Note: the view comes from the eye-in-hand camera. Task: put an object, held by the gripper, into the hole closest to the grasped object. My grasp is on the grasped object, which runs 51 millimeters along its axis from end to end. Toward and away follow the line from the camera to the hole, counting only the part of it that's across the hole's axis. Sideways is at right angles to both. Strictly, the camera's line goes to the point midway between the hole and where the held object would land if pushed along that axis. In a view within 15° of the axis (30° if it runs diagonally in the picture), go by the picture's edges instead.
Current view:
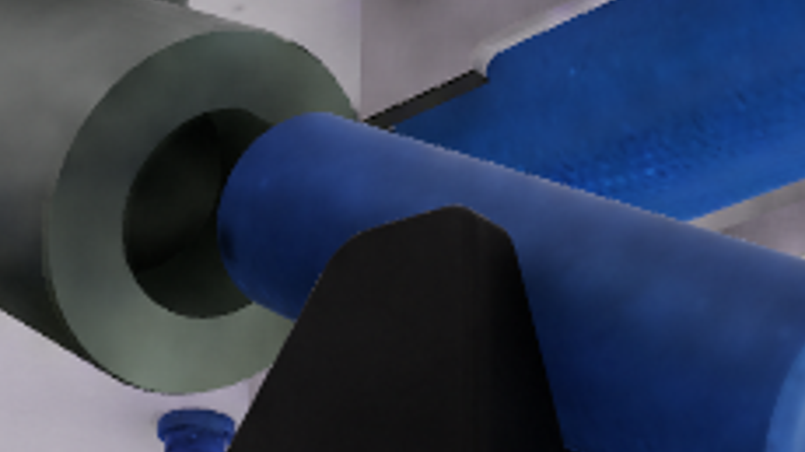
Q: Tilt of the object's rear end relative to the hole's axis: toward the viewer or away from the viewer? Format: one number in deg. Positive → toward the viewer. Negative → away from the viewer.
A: 1.3
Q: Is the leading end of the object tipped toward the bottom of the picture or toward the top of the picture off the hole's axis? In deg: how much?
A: 0.8° down
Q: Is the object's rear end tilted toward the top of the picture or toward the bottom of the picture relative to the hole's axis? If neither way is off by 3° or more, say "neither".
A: neither
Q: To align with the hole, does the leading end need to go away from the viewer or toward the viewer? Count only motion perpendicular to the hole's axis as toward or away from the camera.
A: Toward
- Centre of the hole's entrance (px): [219, 214]
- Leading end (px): [300, 210]
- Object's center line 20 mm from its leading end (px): [480, 278]
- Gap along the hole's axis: 6.1 mm
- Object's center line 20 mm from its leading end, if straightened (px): [483, 284]
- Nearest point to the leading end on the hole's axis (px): [266, 234]
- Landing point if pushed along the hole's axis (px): [253, 191]
